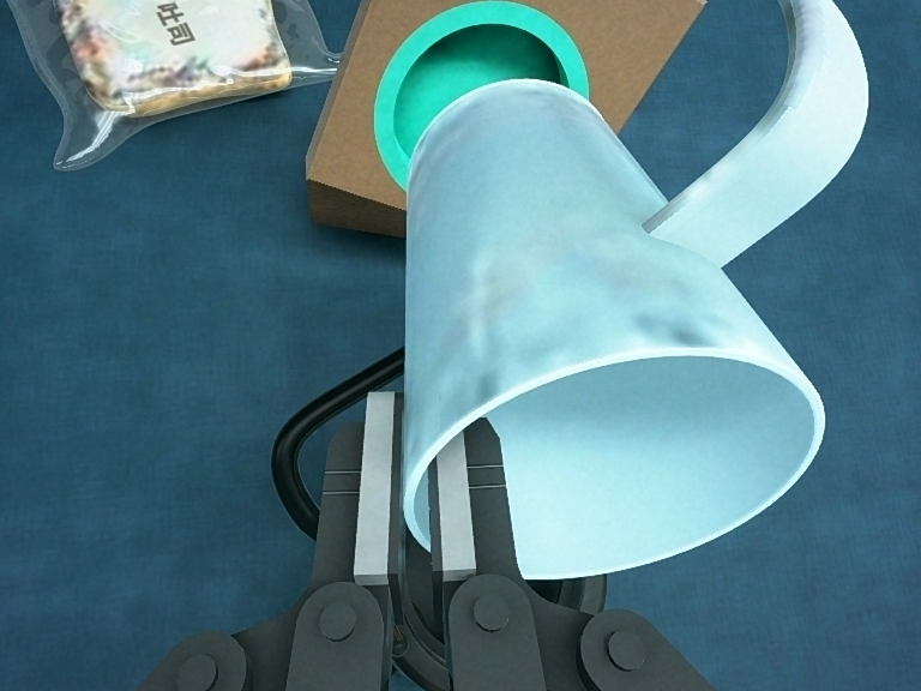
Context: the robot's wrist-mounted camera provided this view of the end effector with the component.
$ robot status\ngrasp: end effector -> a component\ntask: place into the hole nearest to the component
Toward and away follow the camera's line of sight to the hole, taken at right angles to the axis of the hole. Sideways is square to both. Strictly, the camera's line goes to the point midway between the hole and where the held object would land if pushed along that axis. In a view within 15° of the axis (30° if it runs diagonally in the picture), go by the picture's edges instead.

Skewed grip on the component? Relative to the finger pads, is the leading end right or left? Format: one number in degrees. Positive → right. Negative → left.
-3
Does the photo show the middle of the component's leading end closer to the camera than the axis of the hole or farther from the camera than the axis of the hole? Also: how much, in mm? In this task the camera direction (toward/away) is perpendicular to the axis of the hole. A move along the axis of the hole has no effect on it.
closer, 3.8 mm
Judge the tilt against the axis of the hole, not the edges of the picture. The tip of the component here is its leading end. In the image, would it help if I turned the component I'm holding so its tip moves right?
No
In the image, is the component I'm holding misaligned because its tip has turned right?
Yes
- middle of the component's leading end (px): [511, 182]
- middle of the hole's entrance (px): [483, 120]
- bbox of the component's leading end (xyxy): [406, 77, 614, 265]
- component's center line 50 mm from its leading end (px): [546, 293]
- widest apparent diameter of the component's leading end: 214 px
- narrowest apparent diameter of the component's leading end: 180 px
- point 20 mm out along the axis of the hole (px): [496, 147]
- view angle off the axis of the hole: 28°
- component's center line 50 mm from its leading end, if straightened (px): [560, 289]
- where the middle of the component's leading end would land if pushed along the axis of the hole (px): [478, 112]
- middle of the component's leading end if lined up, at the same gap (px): [516, 191]
